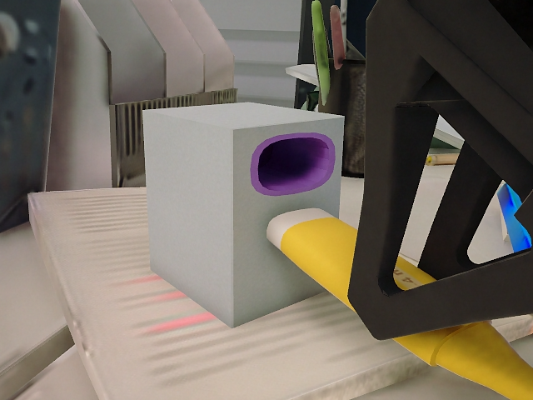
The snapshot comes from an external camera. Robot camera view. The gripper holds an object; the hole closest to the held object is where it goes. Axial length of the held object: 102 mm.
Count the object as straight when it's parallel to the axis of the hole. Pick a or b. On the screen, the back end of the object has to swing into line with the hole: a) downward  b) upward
b
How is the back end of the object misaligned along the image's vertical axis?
Tilted down
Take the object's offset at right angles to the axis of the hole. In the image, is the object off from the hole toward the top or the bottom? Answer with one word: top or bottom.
bottom
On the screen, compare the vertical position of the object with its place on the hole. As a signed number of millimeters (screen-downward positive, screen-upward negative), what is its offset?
+19.2 mm
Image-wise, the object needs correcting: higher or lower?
Higher
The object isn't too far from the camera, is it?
Yes, it is.
